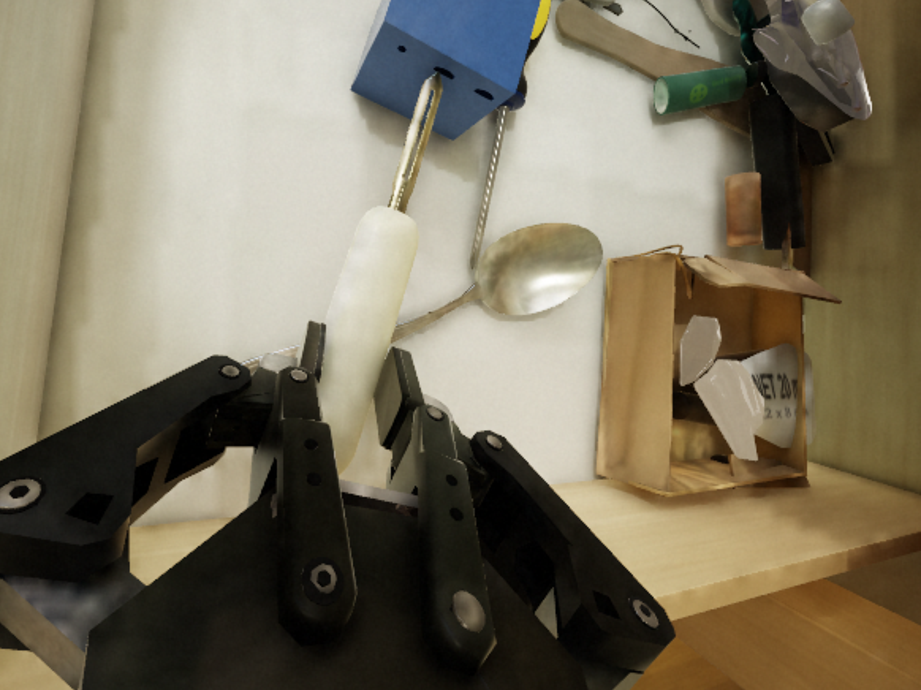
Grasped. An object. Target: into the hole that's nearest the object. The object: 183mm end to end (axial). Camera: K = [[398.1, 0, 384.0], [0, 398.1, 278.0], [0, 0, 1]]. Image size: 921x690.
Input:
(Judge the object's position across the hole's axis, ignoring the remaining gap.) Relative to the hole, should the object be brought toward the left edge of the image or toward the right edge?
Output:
It should be brought toward the right edge.
